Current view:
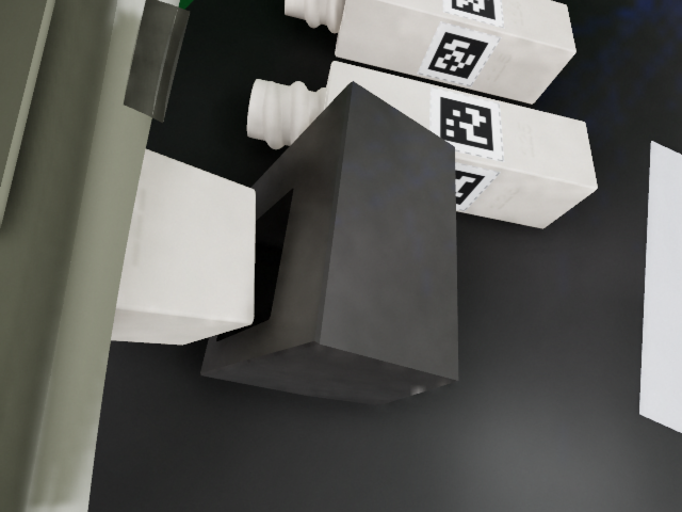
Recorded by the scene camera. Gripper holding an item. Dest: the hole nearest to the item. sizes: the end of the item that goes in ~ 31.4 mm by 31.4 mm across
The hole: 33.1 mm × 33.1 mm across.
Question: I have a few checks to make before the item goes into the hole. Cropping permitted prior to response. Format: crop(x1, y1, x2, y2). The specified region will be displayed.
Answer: crop(100, 60, 450, 410)
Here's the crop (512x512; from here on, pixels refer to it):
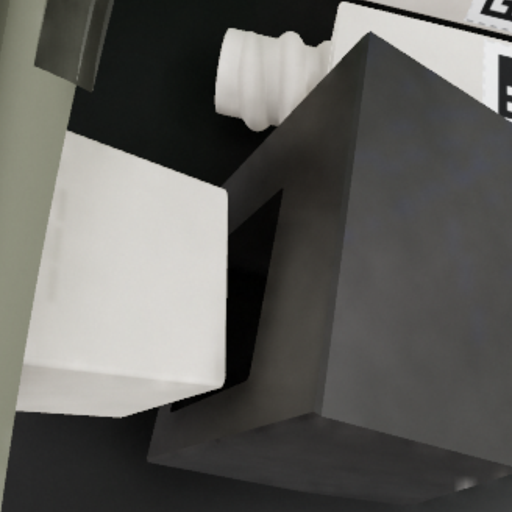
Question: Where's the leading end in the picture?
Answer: (173, 309)
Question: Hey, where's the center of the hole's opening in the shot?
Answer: (223, 305)
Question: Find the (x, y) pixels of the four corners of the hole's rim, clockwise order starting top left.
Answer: (206, 254), (284, 186), (248, 379), (169, 413)
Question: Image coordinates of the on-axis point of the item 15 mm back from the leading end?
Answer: (83, 290)
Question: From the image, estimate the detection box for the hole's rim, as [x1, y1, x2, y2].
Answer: [169, 186, 284, 413]
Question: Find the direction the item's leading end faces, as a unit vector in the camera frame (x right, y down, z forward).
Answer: [0.70, 0.21, 0.69]
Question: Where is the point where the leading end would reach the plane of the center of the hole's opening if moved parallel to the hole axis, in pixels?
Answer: (219, 323)
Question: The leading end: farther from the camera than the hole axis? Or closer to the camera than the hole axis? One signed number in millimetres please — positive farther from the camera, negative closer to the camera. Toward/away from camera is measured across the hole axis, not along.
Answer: -1
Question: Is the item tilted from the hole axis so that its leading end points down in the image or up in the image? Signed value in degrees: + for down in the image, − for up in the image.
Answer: -5
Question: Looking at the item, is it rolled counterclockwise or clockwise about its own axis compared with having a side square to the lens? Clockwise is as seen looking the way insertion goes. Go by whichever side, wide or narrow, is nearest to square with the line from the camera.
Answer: counterclockwise
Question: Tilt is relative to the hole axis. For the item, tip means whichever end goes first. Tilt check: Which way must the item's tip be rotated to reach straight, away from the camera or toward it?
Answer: The tip must be rotated 14° toward the camera.
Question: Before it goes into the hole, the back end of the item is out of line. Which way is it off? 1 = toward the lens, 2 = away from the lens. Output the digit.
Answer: 1
